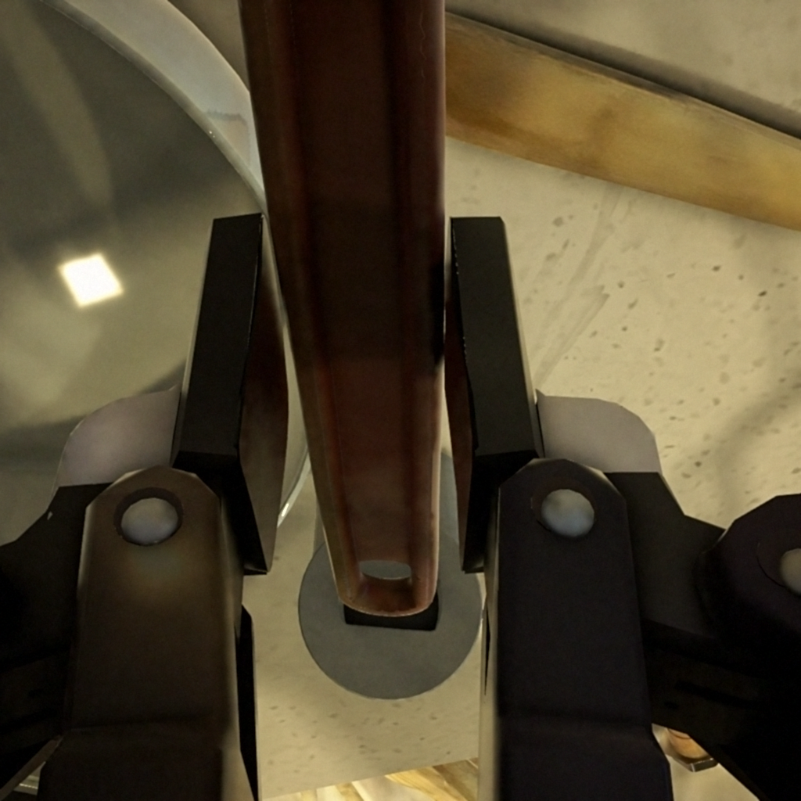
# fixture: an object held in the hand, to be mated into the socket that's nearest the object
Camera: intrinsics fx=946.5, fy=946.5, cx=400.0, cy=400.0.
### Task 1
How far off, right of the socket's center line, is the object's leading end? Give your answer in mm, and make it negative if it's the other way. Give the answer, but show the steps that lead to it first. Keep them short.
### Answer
Leading end at (387, 602), socket at (390, 604)
Gap along the axis ≈ 35.0 mm
Pushed straight in, it lands at (389, 613)
Its miss has a component of 0.8 px left
Scale that way ≈ 4.01 px/mm
Offset = 0.8 / 4.01 = 0.2 mm
=> -0.2
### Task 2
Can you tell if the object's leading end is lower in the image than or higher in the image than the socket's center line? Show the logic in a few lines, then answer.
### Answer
Leading end at (387, 602), socket at (390, 604)
Gap along the axis ≈ 35.0 mm
Pushed straight in, it lands at (389, 613)
Its miss has a component of 9.4 px down in the image
Scale that way ≈ 4.1 px/mm
Offset = 9.4 / 4.1 = 2.3 mm
=> Lower
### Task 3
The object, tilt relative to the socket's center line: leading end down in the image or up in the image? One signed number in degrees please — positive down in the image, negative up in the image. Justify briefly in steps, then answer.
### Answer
Leading end at (387, 602)
50 mm back along its center line: (380, 492)
If it were straight, that would be at (384, 576)
The difference has a component of 85.9 px up in the image
At about 6.01 px/mm, that's 85.9 / 6.01 = 14.3 mm
Its rear end leans asin(14.3 / 50) = 17° that way, so its leading end points down in the image
=> 17
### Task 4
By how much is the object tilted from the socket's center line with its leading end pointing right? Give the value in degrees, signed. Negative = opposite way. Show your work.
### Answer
Leading end at (387, 602)
50 mm back along its center line: (380, 492)
If it were straight, that would be at (384, 576)
The difference has a component of 4.0 px left
At about 6.02 px/mm, that's 4.0 / 6.02 = 0.7 mm
Its rear end leans asin(0.7 / 50) = 1° that way, so its leading end points right
=> 1
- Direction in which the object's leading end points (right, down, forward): [0.01, 0.55, 0.84]
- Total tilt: 17 degrees
